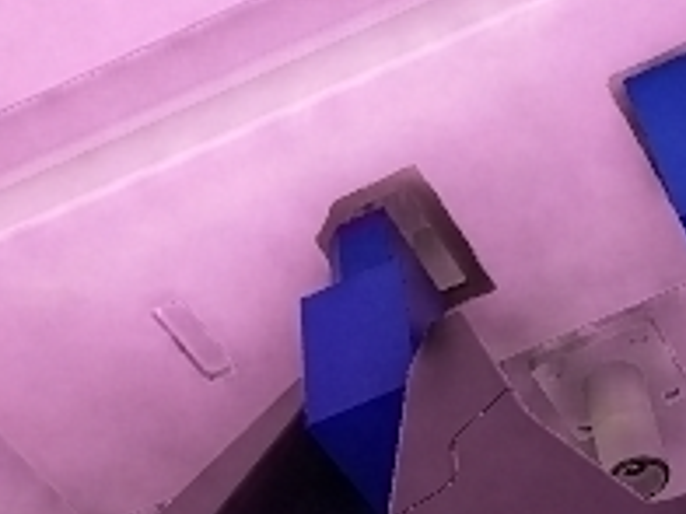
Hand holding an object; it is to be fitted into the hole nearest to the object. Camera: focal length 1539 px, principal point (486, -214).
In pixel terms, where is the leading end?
(382, 264)
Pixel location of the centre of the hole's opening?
(400, 253)
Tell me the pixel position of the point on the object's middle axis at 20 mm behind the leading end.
(398, 407)
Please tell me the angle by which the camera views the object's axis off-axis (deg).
47°
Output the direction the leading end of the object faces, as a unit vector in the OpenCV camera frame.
[-0.14, -0.49, 0.86]
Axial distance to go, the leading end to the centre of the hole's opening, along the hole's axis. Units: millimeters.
0.7 mm
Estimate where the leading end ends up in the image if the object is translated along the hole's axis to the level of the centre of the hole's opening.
(382, 259)
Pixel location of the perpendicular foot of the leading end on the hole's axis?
(400, 258)
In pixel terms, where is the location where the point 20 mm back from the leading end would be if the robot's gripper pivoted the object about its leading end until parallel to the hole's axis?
(398, 407)
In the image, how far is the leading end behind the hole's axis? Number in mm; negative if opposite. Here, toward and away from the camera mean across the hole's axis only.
0.5
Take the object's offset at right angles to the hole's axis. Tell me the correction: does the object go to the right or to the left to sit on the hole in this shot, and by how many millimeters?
To the right, 2.2 millimeters
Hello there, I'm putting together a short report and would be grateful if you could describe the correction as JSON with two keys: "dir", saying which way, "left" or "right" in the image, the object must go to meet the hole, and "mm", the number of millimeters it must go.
{"dir": "right", "mm": 2.2}
